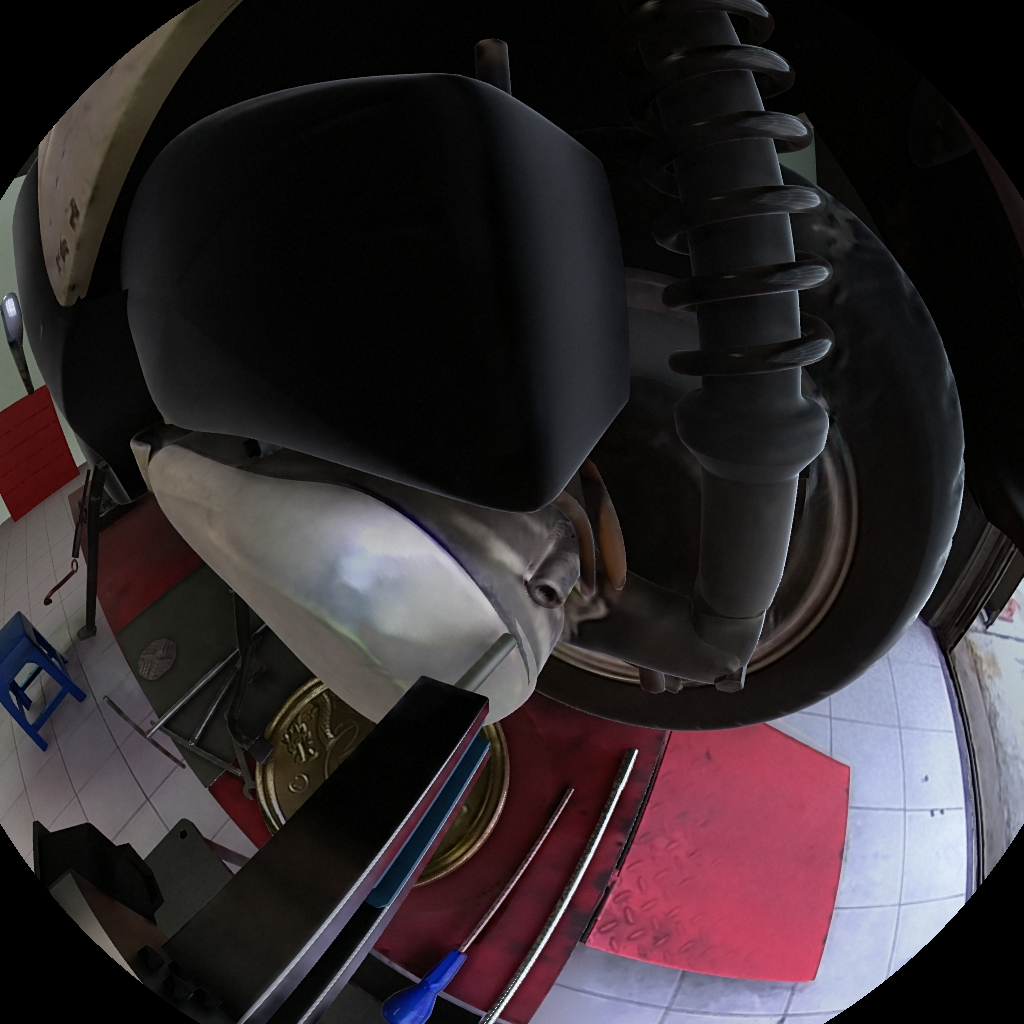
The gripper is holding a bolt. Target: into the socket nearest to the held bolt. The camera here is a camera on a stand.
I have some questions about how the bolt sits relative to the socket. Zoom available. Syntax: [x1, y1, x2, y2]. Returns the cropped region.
[450, 580, 610, 740]
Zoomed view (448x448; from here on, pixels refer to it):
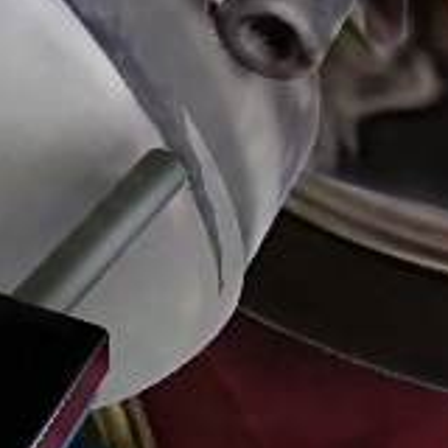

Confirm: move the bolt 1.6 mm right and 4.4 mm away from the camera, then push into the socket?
Not yet. That move goes the wrong way. Tilt the bolt's back end 6.2° right and 8.7° away from the camera, pivoting on its leading end. Move the bolt 1.6 mm right and 4.4 mm toward the camera. Then guide it straight in.

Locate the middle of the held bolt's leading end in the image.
(167, 166)

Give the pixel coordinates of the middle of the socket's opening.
(265, 40)

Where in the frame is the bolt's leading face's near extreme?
(177, 152)

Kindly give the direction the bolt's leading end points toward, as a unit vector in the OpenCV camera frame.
[0.50, -0.34, 0.79]

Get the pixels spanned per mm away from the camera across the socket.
5.1

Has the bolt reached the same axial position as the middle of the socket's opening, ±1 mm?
no

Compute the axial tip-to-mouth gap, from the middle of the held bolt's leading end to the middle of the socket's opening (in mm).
20.8 mm

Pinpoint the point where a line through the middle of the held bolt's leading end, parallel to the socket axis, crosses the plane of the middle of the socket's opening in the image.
(242, 52)

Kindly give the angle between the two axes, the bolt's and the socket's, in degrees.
10.7°
